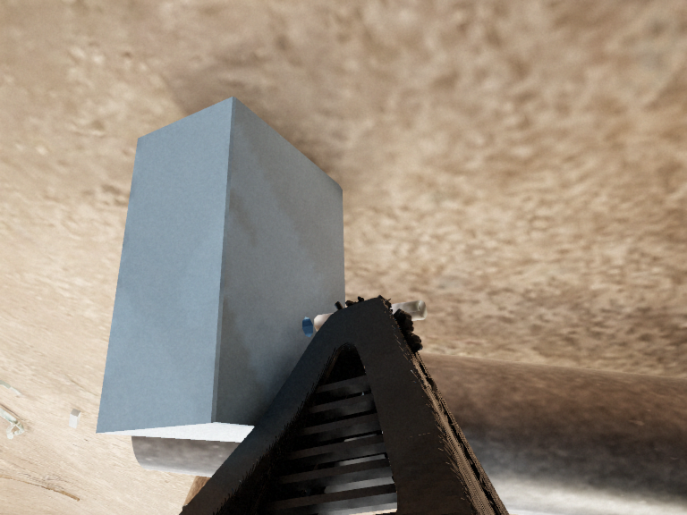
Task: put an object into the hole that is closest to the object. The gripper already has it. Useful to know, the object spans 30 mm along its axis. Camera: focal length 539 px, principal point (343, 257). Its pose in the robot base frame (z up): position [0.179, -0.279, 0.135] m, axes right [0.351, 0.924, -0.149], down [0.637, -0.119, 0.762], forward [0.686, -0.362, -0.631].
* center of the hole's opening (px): (307, 327)
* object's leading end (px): (318, 324)
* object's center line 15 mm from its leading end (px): (368, 317)
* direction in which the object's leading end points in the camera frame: [-0.85, 0.18, 0.50]
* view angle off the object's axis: 56°
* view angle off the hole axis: 58°
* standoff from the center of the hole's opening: 3.3 mm
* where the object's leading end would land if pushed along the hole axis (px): (307, 326)
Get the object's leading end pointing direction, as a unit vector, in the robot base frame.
[0.15, -0.99, -0.05]
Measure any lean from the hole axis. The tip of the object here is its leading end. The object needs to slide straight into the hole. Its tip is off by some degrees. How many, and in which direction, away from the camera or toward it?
3 degrees, away from the camera.
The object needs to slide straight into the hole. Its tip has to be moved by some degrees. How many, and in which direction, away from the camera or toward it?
3 degrees, toward the camera.
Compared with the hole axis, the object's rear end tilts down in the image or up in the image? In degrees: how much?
2° down
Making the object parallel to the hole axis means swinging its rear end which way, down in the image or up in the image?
up
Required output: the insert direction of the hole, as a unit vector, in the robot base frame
[0.14, -0.99, 0.00]
